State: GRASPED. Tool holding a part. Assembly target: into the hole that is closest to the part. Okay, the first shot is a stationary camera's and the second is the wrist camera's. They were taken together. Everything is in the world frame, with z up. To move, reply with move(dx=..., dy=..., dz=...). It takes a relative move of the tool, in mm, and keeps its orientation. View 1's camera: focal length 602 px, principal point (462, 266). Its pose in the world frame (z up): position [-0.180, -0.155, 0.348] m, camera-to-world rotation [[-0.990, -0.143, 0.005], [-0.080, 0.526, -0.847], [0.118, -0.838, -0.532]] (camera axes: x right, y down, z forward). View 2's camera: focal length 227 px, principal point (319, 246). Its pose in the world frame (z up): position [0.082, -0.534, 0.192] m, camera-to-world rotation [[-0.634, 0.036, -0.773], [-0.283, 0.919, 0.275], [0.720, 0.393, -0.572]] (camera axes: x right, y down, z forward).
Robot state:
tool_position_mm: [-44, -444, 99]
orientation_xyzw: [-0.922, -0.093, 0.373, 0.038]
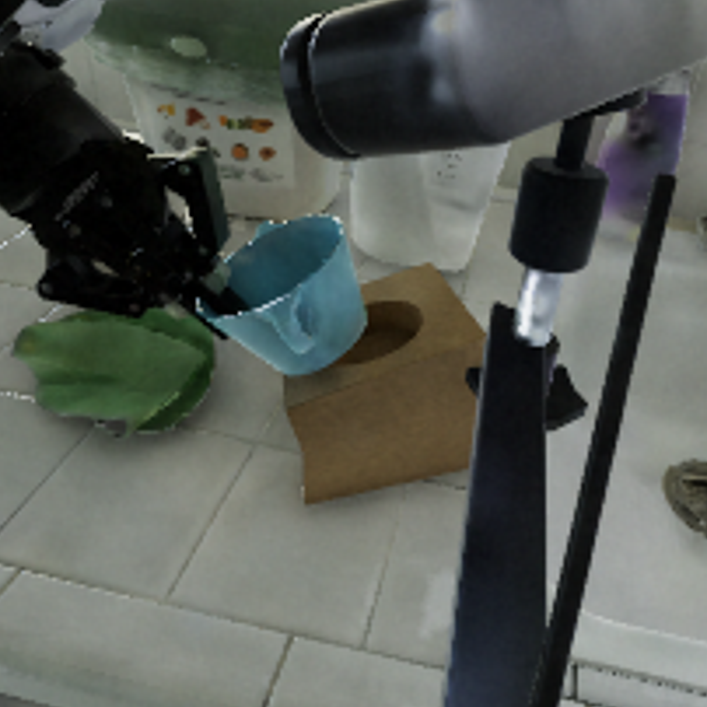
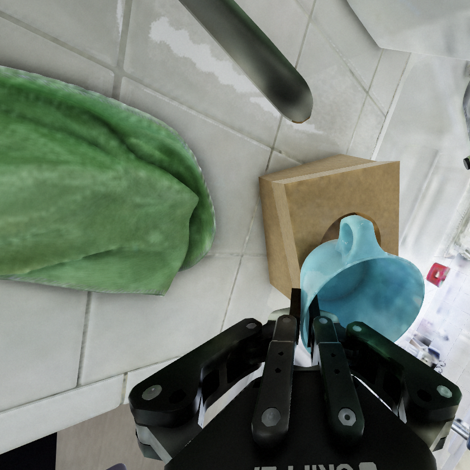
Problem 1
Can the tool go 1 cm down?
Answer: move(dx=0, dy=0, dz=-10)
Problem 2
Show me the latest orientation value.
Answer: [-0.922, -0.093, 0.373, 0.038]
